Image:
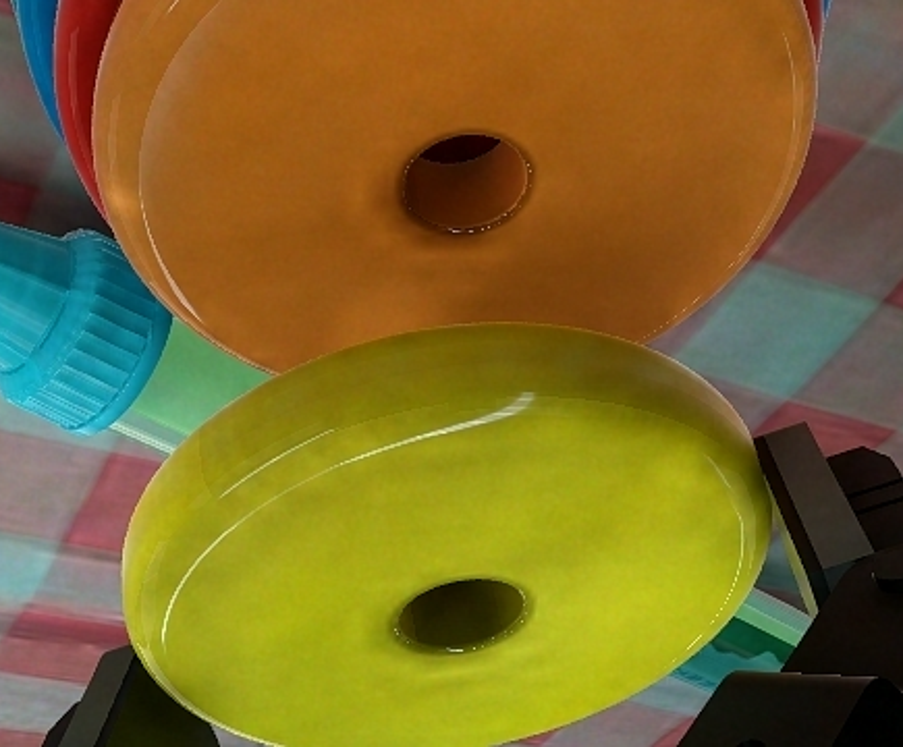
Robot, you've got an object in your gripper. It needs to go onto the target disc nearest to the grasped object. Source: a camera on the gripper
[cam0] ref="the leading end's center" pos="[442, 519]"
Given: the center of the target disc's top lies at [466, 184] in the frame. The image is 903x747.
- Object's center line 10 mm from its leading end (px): [456, 588]
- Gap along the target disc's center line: 2.90 cm
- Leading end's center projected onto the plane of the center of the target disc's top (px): [418, 344]

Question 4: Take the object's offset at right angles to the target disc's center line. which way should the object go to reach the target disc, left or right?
right

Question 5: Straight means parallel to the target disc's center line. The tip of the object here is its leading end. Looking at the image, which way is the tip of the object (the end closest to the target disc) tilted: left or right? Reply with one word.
left

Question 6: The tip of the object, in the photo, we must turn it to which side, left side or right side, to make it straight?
right

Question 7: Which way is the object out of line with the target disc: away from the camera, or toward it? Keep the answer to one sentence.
It is out of line away from the camera.
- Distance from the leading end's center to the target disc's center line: 2.85 cm
